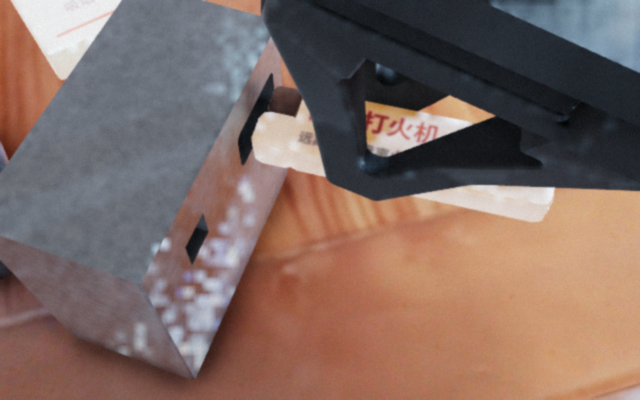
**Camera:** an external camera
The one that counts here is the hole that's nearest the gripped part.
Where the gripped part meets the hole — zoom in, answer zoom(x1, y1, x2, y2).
zoom(170, 0, 460, 290)
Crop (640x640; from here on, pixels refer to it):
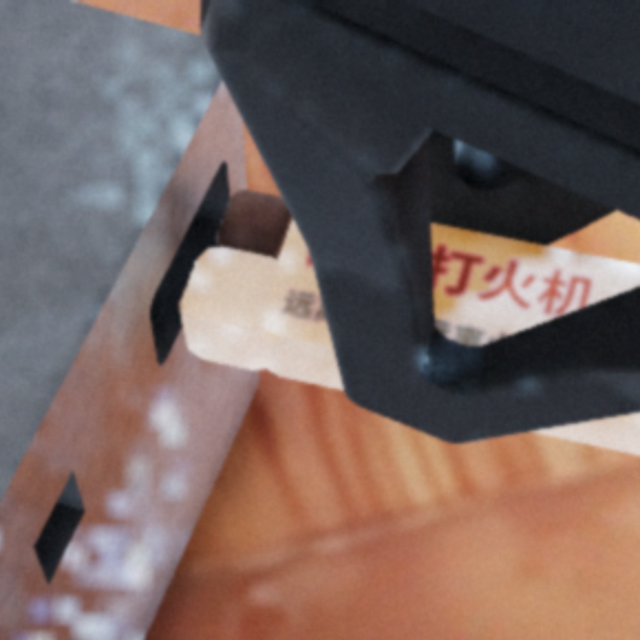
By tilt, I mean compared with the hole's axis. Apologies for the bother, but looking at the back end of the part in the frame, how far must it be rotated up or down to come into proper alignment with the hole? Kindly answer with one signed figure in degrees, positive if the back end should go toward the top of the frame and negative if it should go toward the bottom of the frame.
-4.5°
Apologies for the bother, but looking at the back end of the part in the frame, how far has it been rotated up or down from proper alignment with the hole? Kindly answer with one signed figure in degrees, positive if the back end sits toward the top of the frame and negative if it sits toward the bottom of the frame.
+4.5°
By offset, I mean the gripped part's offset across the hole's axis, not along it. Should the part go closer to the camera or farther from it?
Farther
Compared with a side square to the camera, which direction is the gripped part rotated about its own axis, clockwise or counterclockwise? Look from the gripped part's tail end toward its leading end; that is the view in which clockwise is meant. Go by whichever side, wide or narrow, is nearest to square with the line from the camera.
clockwise
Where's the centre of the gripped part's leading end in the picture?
[202, 268]
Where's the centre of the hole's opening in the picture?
[192, 263]
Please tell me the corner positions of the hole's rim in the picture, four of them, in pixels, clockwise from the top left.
[226, 153], [232, 225], [159, 373], [148, 307]
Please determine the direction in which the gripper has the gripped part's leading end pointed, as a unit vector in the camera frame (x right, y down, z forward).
[-0.96, -0.22, 0.16]
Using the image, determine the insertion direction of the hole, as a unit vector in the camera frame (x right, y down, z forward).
[-0.94, -0.29, 0.16]
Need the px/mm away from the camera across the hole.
2.4
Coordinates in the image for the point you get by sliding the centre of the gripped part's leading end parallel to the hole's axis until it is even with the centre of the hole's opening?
[178, 261]
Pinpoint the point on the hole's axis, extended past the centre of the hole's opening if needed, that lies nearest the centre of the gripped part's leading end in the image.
[216, 270]
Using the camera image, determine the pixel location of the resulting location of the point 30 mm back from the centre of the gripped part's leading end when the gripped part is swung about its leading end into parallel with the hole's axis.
[451, 342]
